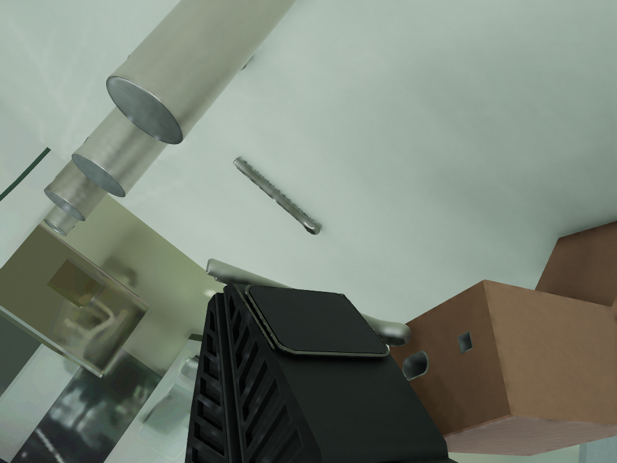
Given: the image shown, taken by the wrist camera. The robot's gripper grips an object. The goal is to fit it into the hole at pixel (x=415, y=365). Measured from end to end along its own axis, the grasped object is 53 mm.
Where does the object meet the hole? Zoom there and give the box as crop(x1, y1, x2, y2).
crop(340, 260, 490, 410)
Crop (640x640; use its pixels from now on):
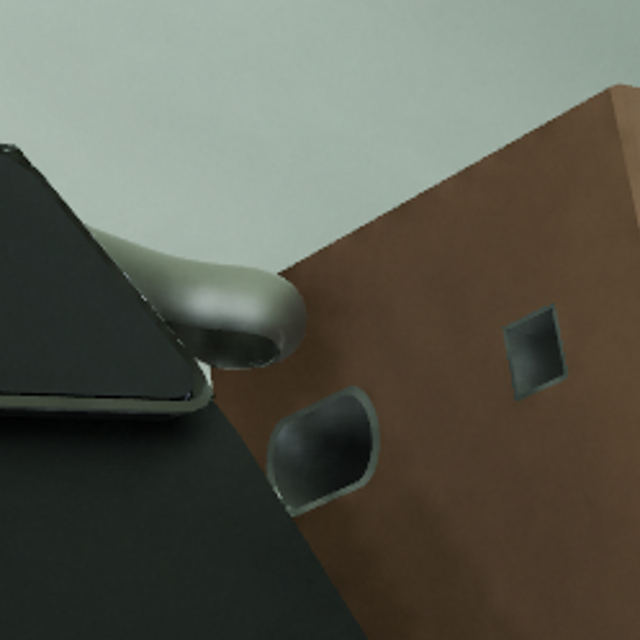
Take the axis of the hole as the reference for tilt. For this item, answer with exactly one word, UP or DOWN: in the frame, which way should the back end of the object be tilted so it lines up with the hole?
DOWN
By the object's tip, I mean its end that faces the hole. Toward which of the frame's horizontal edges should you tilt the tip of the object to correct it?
Toward the top edge
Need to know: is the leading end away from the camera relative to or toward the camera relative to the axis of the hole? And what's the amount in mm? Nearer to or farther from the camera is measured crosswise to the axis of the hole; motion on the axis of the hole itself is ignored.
3 mm toward
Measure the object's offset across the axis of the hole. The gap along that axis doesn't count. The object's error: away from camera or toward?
Toward the camera.
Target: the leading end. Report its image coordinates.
(291, 337)
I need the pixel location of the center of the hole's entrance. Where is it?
(321, 451)
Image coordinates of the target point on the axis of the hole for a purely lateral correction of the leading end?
(252, 443)
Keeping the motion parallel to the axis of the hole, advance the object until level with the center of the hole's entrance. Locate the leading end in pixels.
(360, 348)
